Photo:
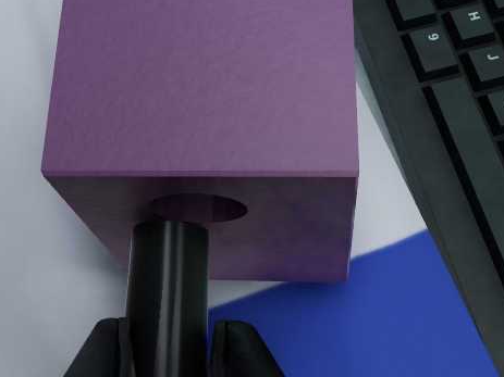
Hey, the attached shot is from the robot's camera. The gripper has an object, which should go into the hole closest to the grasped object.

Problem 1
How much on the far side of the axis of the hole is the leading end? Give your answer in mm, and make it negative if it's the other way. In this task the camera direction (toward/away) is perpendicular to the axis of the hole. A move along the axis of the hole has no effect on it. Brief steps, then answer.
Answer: Leading end at (170, 230), hole at (198, 208)
Gap along the axis ≈ 1.1 mm
Pushed straight in, it lands at (171, 221)
Its miss has a component of 13.9 px away from the camera
Scale that way ≈ 2.48 px/mm
Offset = 13.9 / 2.48 = 5.6 mm
=> 5.6

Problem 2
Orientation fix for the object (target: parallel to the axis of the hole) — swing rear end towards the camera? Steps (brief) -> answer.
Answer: If it were straight, the object would be seen about 75° from end-on
It's seen about 77° from end-on
Its rear end leans 77 - 75 = 2° away from the camera, so its leading end points towards the camera
=> Yes

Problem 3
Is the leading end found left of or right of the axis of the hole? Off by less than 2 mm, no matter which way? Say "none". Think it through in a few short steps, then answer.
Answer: Leading end at (170, 230), hole at (198, 208)
Gap along the axis ≈ 1.1 mm
Pushed straight in, it lands at (171, 221)
Its miss has a component of 26.2 px left
Scale that way ≈ 8.73 px/mm
Offset = 26.2 / 8.73 = 3.0 mm
=> Left

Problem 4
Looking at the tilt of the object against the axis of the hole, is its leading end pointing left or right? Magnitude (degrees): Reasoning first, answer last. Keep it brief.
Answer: Leading end at (170, 230)
10 mm back along its center line: (166, 318)
If it were straight, that would be at (165, 318)
The difference has a component of 0.6 px right
At about 8.93 px/mm, that's 0.6 / 8.93 = 0.1 mm
Its rear end leans asin(0.1 / 10) = 1° that way, so its leading end points left
=> Left, 1 degree
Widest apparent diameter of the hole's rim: 100 px
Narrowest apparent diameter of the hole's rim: 29 px
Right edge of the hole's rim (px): (248, 211)
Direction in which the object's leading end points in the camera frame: [0.05, -0.91, 0.41]
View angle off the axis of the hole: 73 degrees
